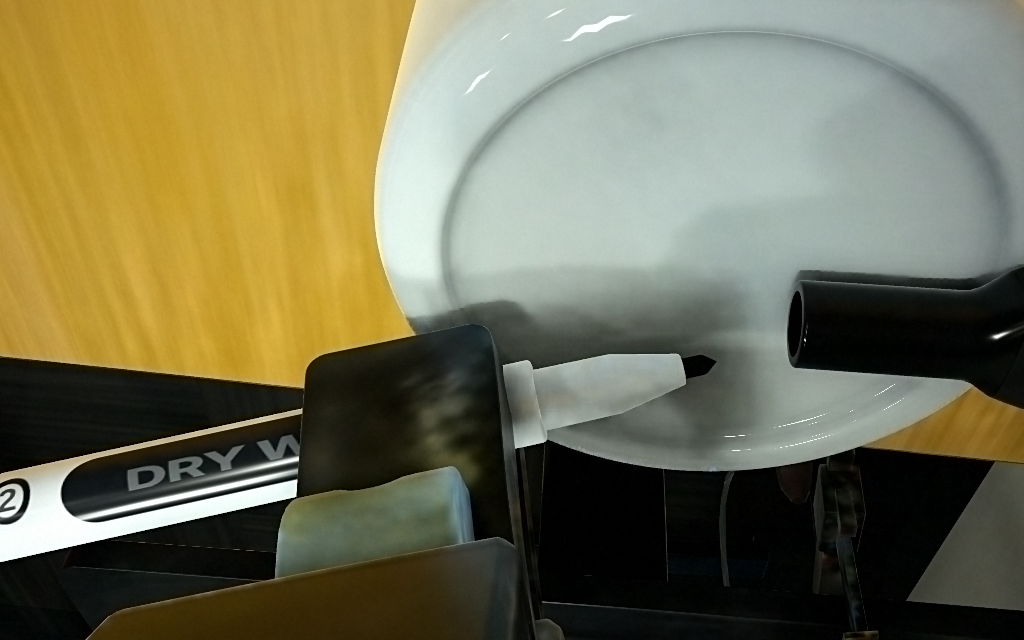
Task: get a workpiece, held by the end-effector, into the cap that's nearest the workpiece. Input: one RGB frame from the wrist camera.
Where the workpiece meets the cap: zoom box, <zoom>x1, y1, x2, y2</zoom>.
<zoom>430, 120, 910, 600</zoom>
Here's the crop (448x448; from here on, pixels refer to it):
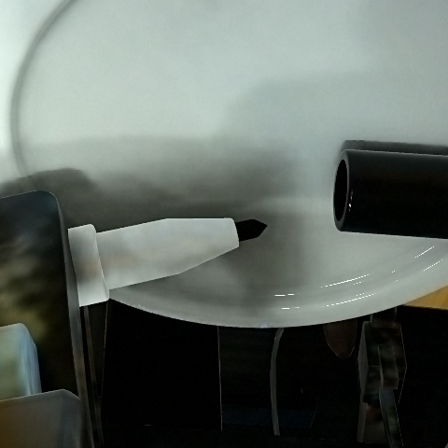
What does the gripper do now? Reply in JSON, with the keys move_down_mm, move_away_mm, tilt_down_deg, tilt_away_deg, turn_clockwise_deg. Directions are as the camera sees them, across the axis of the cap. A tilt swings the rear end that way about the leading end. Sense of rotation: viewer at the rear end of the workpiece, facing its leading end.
{"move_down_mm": -4.9, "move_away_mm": -2.8, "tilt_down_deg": -16, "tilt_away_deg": 1, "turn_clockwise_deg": 0}
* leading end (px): (267, 225)
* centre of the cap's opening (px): (340, 190)
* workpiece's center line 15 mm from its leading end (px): (148, 251)
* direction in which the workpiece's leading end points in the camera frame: [0.97, -0.22, -0.06]
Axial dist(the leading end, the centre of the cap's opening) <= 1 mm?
no
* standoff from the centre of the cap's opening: 8.0 mm
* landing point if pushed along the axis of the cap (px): (333, 230)
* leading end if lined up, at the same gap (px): (273, 185)
